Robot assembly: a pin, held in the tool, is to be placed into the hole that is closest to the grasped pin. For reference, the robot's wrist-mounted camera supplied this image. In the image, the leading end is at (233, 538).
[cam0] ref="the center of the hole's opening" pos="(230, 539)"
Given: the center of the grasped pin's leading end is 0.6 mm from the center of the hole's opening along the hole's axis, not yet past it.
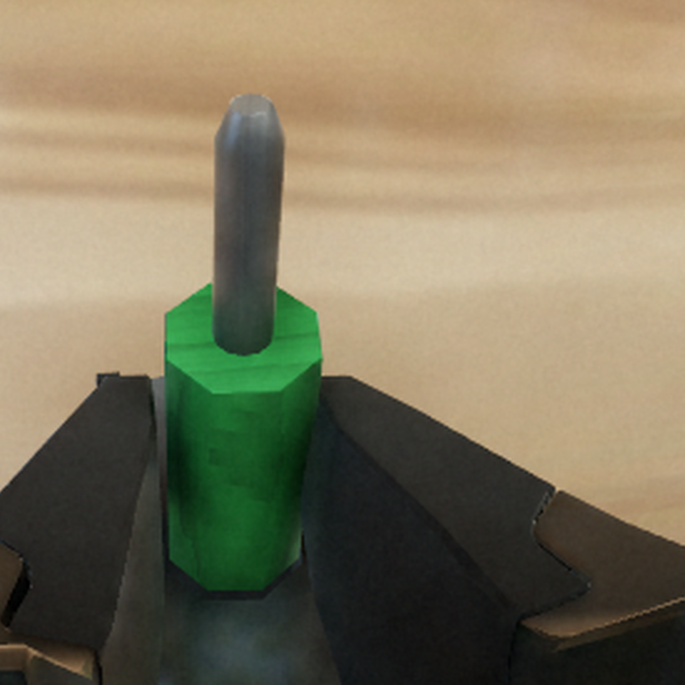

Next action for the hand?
It's lined up and straight, so slide it straight in.
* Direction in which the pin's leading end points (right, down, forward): [0.01, 0.82, 0.57]
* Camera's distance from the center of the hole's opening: 12.2 cm
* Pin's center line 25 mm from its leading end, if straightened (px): (242, 385)
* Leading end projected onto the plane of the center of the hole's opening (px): (233, 541)
